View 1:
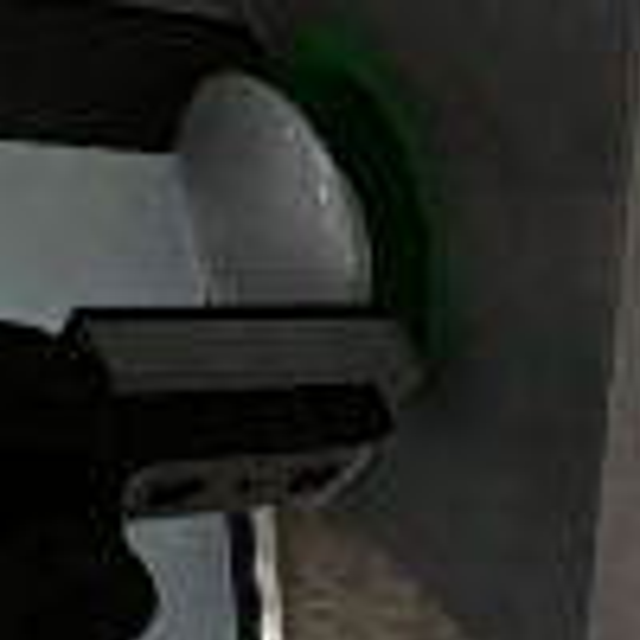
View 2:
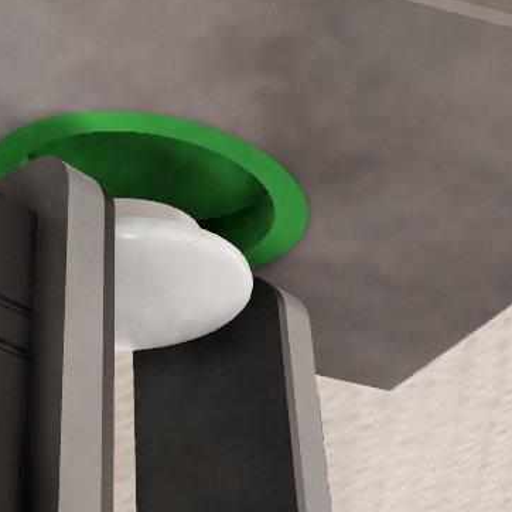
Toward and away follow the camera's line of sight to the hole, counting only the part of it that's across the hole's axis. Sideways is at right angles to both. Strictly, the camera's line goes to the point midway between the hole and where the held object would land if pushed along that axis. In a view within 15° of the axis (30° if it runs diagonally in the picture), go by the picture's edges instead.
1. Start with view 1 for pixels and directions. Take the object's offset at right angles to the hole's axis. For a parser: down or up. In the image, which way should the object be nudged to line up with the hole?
up
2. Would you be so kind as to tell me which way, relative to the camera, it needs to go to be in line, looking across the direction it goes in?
Toward the camera
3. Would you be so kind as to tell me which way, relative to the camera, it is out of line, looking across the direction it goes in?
Away from the camera
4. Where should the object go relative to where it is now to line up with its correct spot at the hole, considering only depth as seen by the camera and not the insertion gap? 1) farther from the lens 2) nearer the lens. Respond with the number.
2
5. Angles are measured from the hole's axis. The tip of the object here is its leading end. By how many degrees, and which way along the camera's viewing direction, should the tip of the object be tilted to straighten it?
9° toward the camera
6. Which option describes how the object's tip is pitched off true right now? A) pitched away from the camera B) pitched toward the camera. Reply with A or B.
A
